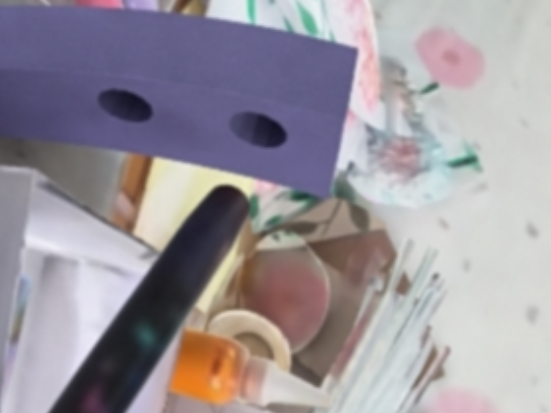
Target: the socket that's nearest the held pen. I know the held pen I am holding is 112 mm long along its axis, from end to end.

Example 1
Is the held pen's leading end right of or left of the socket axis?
left
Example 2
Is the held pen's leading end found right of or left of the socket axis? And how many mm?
left, 1 mm
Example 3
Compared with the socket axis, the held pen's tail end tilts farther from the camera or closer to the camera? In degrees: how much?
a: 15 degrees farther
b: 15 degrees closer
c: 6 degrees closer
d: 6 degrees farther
b
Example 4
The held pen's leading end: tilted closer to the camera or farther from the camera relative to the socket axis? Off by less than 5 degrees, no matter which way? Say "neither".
farther
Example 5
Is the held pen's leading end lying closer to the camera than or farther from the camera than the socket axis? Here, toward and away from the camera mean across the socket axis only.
closer
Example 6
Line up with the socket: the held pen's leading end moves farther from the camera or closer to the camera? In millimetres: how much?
farther, 4 mm
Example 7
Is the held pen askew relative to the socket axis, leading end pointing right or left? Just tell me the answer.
right
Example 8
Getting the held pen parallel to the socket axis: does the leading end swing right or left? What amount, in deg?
left, 13 degrees
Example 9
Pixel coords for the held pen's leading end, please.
x=234, y=195
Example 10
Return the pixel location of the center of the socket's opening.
x=257, y=130
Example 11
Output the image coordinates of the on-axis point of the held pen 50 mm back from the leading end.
x=117, y=367
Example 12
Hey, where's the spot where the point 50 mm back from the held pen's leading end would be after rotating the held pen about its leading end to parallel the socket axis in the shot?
x=167, y=409
